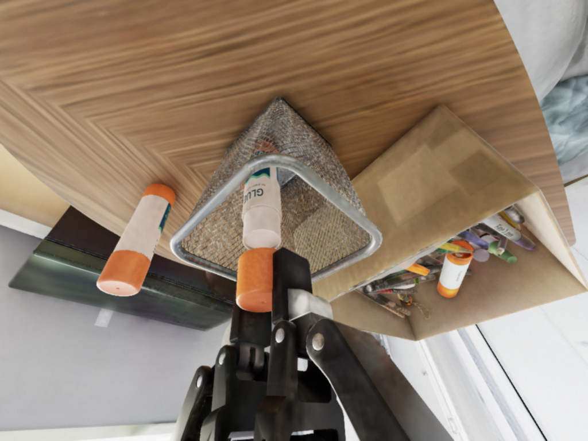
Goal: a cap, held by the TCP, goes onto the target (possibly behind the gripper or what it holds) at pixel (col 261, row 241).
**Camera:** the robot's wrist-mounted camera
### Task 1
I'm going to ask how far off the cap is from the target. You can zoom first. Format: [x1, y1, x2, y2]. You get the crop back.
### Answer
[200, 200, 320, 320]
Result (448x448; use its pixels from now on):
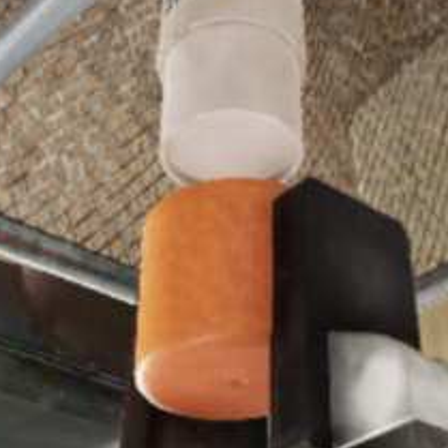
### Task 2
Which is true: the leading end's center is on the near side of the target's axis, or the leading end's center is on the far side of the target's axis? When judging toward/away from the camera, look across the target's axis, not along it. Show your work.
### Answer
Leading end at (236,229), target at (231,156)
Gap along the axis ≈ 15.7 mm
Pushed straight on, it lands at (236,148)
Its miss has a component of 8.2 px to the near side
Scale that way ≈ 3.69 px/mm
Offset = 8.2 / 3.69 = 2.2 mm
So: Near side
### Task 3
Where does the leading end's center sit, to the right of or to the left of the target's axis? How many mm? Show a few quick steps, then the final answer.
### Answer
Leading end at (236,229), target at (231,156)
Gap along the axis ≈ 15.7 mm
Pushed straight on, it lands at (236,148)
Its miss has a component of 4.9 px right
Scale that way ≈ 6.06 px/mm
Offset = 4.9 / 6.06 = 0.8 mm
So: 0.8 mm right
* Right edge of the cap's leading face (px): (325,226)
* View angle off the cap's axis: 58°
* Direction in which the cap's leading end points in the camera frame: [-0.09, -0.74, 0.66]
